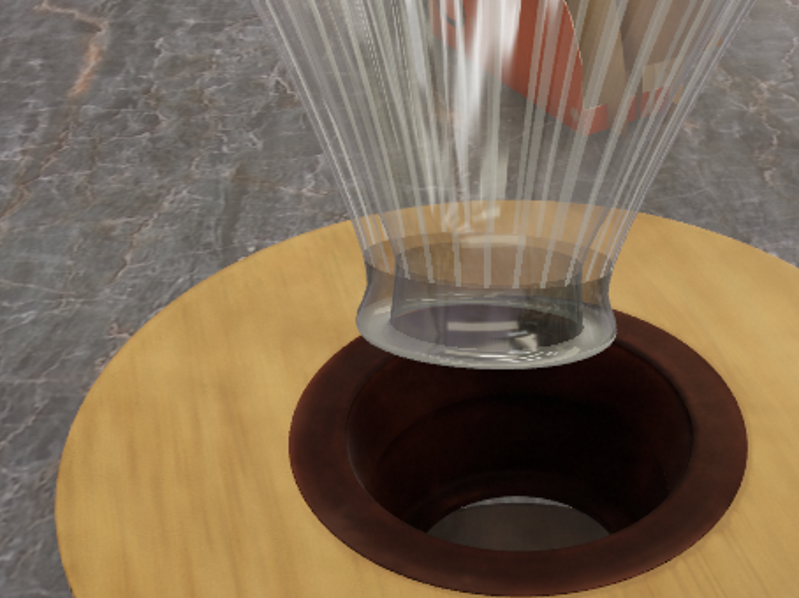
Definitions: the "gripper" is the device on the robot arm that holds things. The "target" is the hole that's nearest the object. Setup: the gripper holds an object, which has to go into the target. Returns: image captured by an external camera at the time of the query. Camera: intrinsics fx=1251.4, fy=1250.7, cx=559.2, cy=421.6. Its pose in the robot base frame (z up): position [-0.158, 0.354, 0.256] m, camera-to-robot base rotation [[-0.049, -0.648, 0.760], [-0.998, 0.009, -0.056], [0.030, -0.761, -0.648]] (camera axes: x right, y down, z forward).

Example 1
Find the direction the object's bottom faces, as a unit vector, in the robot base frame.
[-0.35, 0.04, -0.94]
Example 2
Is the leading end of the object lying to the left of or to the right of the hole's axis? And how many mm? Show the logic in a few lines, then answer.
Bottom at [486, 332], hole at [519, 424]
Gap along the axis ≈ 13.5 mm
Pushed straight in, it lands at [487, 412]
Its miss has a component of 32.0 px to the left
Scale that way ≈ 7.34 px/mm
Offset = 32.0 / 7.34 = 4.4 mm
Answer: 4.4 mm left
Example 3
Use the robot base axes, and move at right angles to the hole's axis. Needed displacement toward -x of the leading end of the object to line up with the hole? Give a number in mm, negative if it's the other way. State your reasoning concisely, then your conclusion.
Move to the right ≈ 4.4 mm, along [-0.02, -1.00, 0.00]
Move further from the camera ≈ -2.5 mm, along [1.00, -0.02, 0.00]
x: 4.4 × -0.02 + -2.5 × 1.0 = -2.6 mm
Answer: 2.6
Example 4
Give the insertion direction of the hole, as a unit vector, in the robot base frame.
[0.00, 0.00, -1.00]
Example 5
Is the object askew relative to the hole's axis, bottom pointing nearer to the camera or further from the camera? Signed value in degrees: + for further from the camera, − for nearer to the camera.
-20
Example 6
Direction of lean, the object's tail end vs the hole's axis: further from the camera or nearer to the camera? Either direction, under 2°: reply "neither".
further
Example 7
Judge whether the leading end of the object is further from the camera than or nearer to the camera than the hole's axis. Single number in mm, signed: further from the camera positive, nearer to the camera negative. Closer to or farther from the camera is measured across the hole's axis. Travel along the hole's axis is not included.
2.5
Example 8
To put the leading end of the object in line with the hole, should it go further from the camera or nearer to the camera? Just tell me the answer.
nearer
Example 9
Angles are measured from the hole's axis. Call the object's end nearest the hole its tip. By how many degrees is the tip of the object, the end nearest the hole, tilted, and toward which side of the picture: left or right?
2° to the left
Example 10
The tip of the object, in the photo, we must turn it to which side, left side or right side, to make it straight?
right
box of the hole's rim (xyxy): [346, 323, 691, 548]
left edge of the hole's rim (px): [345, 424]
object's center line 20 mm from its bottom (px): [492, 178]
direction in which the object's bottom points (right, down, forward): [-0.05, 0.94, 0.34]
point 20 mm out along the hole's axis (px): [521, 303]
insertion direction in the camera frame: [-0.03, 0.76, 0.65]
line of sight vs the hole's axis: 49°
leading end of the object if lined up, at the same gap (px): [520, 344]
